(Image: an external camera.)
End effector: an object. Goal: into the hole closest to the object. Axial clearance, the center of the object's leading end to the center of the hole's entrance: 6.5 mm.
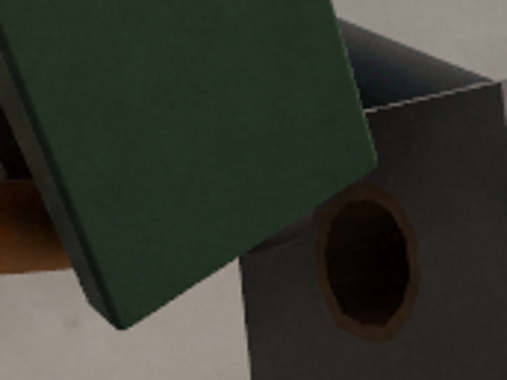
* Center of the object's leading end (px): (291, 206)
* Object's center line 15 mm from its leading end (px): (127, 216)
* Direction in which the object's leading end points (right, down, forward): [0.84, -0.02, 0.54]
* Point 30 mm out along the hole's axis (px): (34, 293)
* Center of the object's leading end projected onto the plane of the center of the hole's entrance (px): (358, 201)
